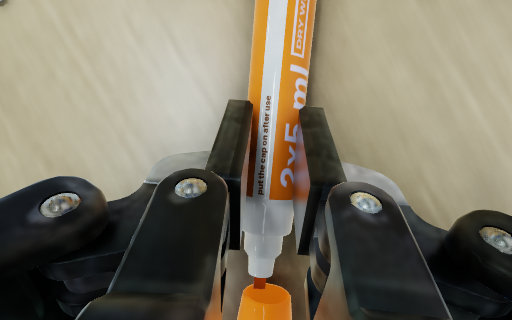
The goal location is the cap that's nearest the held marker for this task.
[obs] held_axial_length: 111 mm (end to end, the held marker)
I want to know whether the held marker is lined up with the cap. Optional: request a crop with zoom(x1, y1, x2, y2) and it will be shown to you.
zoom(180, 180, 320, 320)
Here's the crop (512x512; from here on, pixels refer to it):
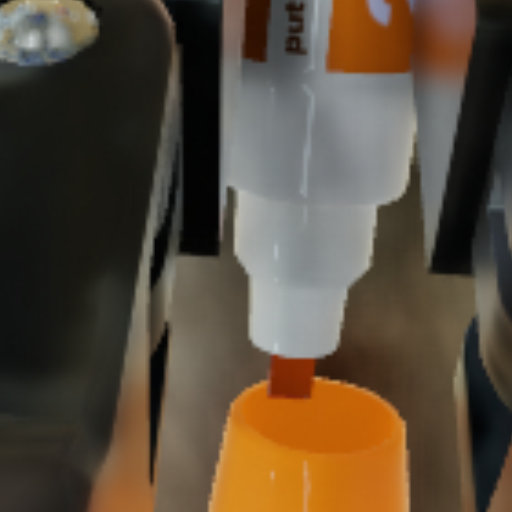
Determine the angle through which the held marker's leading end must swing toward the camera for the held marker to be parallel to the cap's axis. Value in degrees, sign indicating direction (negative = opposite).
0
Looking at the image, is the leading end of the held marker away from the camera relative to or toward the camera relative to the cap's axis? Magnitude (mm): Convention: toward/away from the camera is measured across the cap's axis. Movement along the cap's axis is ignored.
Toward, 2 mm
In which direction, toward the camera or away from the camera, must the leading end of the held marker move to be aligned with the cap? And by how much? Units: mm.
Away, 2 mm
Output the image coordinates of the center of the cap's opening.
(317, 415)
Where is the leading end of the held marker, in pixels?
(286, 406)
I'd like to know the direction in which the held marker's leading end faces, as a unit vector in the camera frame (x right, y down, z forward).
[-0.09, 1.00, 0.02]
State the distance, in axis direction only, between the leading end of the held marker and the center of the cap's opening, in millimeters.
1 mm
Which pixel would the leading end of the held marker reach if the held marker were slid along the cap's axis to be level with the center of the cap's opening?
(285, 422)
